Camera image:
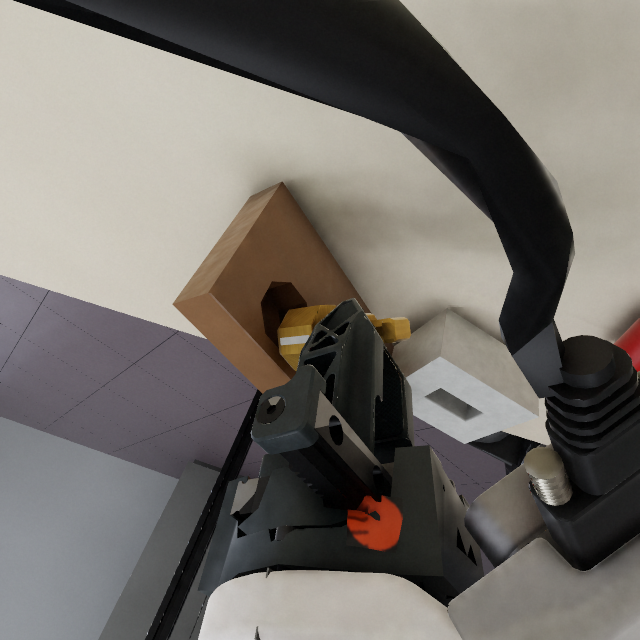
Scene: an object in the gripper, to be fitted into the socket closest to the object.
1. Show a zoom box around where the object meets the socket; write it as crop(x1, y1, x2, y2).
crop(180, 210, 440, 470)
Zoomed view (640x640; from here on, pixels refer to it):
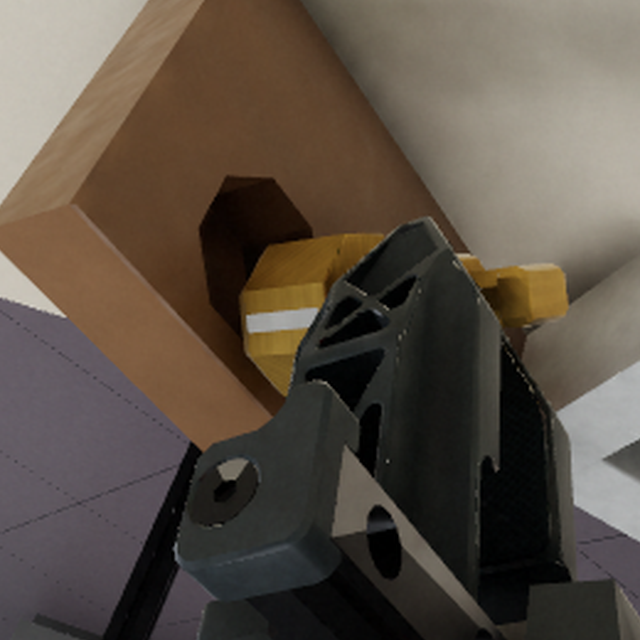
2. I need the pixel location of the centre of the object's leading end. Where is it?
[282, 319]
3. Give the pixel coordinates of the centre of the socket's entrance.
[264, 263]
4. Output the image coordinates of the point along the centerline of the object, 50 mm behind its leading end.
[539, 294]
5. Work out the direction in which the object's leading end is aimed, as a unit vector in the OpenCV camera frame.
[-0.81, 0.10, 0.58]
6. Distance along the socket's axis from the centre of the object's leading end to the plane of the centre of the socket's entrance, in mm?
2.1 mm
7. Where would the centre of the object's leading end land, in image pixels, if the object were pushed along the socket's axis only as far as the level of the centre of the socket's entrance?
[273, 321]
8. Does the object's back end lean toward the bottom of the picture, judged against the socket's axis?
Yes
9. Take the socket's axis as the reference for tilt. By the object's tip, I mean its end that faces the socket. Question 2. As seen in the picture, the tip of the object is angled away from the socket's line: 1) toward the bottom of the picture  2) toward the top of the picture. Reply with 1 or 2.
2
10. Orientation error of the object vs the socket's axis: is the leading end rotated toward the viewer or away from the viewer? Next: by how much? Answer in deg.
Away, 1 degree
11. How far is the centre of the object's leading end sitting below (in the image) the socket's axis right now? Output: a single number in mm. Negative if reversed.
10.5
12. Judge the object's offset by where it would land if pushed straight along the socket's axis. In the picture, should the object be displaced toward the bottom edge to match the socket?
No
